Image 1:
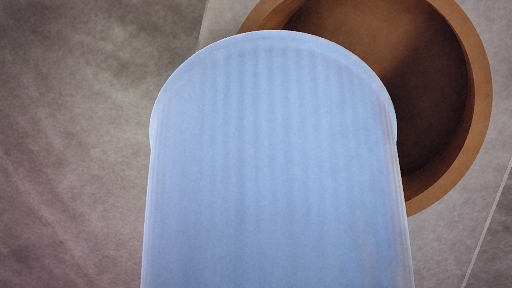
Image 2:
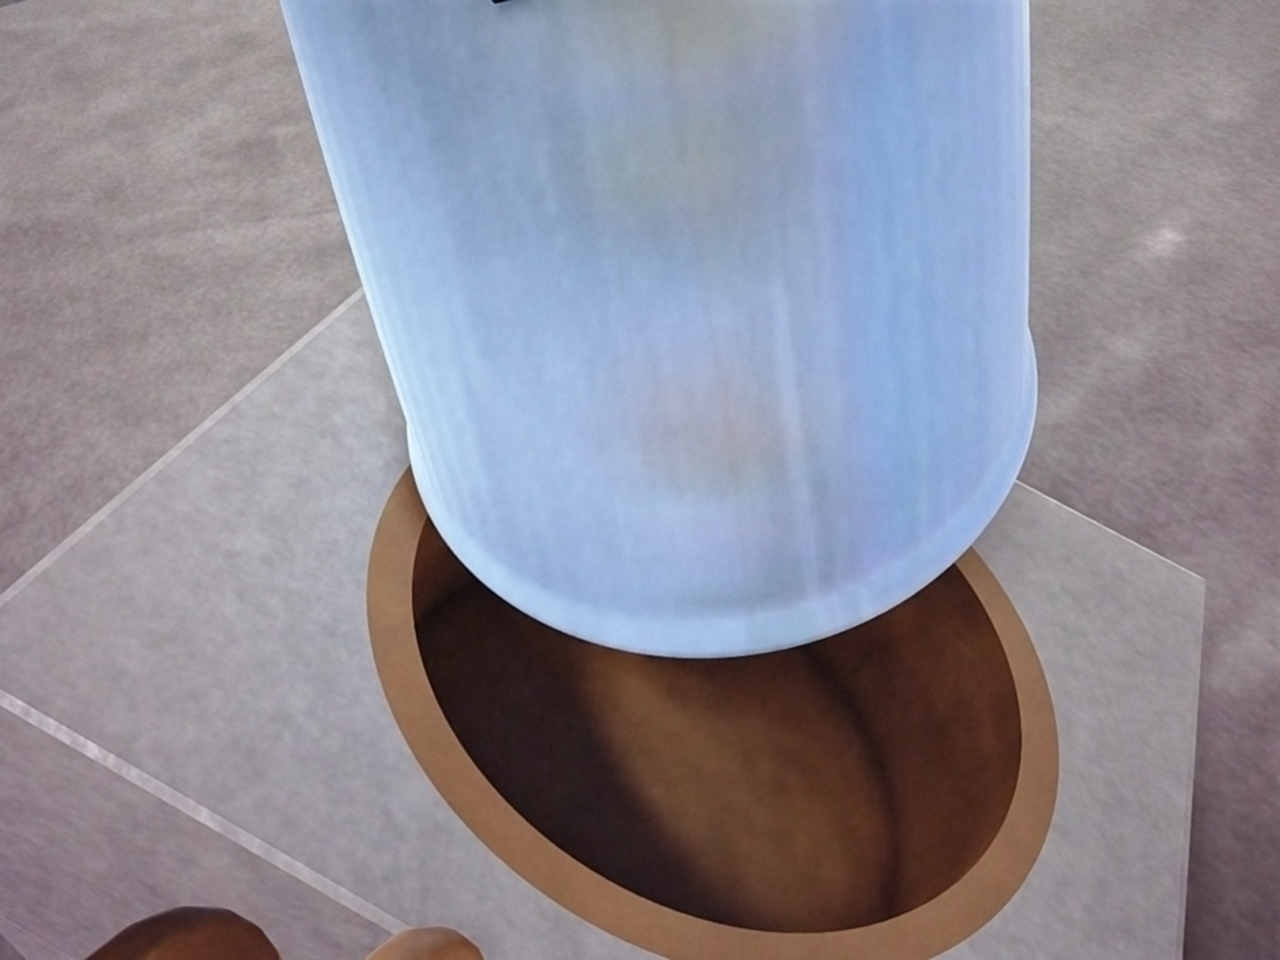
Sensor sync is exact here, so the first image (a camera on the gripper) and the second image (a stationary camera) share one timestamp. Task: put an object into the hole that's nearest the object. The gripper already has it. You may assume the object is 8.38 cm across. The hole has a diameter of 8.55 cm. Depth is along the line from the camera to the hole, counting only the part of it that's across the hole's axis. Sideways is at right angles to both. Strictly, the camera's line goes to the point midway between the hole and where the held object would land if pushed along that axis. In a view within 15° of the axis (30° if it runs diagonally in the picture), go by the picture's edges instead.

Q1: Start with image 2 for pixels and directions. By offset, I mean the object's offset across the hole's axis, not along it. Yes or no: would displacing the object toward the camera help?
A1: Yes
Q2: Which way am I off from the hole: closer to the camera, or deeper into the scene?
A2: Deeper into the scene.
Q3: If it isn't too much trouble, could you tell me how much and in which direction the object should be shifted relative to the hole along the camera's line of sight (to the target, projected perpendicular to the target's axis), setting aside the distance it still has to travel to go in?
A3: 19.0 mm toward the camera
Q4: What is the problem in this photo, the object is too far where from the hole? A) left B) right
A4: A
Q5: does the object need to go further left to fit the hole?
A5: no
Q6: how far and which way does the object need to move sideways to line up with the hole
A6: 17.6 mm right
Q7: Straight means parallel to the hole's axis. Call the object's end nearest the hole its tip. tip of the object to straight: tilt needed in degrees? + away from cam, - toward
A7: -21.3°
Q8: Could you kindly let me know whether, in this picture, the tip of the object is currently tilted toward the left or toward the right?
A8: The tip is tilted toward the right.
